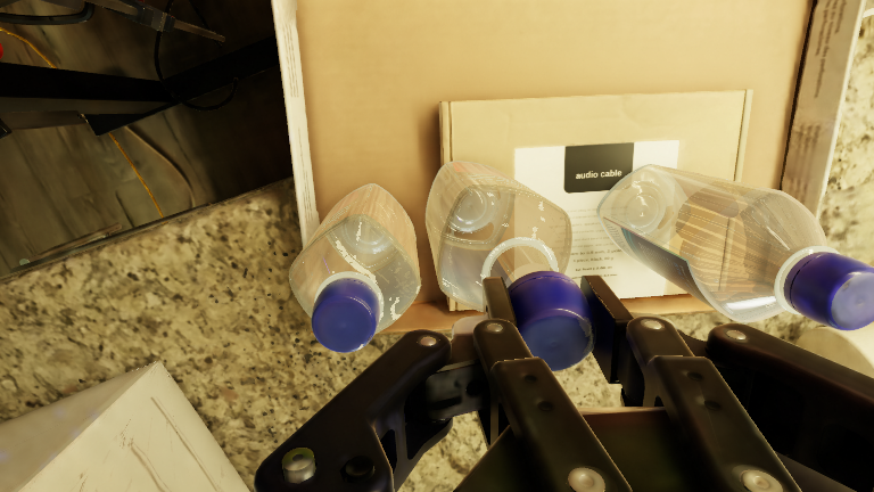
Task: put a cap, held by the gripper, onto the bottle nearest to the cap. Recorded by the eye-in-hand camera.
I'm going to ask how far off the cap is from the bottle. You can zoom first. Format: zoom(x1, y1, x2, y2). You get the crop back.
zoom(480, 210, 630, 360)
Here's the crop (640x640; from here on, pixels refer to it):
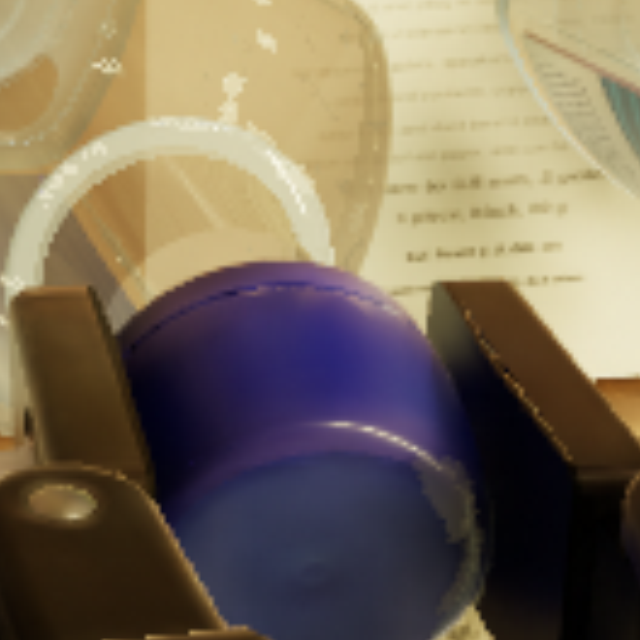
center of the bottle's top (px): (220, 348)
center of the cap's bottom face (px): (256, 394)
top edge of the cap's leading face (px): (279, 252)
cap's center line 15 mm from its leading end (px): (295, 514)
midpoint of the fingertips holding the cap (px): (256, 378)
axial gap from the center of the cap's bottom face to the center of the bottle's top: 10.9 mm
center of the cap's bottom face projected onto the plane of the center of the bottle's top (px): (221, 346)
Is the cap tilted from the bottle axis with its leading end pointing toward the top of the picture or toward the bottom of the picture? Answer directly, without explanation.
up
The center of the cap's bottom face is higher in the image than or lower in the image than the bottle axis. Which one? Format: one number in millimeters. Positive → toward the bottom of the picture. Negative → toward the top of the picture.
-0.2
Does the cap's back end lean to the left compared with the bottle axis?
yes
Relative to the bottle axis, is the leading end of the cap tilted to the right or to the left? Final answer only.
right
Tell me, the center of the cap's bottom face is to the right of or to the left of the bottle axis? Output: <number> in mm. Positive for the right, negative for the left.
+0.1
